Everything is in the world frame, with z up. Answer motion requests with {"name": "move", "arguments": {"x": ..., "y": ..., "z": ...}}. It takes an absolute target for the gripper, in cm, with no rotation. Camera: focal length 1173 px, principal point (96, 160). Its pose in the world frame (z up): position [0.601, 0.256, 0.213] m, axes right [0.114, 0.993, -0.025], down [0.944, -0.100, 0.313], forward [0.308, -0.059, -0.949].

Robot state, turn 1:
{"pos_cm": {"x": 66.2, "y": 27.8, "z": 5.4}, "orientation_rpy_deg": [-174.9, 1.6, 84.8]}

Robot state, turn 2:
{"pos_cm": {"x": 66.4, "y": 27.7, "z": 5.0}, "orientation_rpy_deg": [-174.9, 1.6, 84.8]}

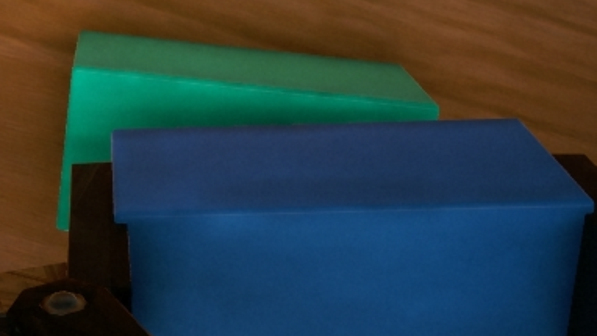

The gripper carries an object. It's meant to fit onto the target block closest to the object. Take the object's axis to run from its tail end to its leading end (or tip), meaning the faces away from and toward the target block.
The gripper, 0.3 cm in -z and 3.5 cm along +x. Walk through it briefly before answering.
Now at {"x": 66.4, "y": 27.7, "z": 5.0}
Move by {"x": 3.5, "y": 0.0, "z": -0.3}
x: 66.4 + 3.5 = 69.9
y: 27.7 + 0.0 = 27.7
z: 5.0 - 0.3 = 4.7
Final answer: {"name": "move", "arguments": {"x": 69.9, "y": 27.7, "z": 4.7}}

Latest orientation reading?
[-174.9, 1.6, 84.8]
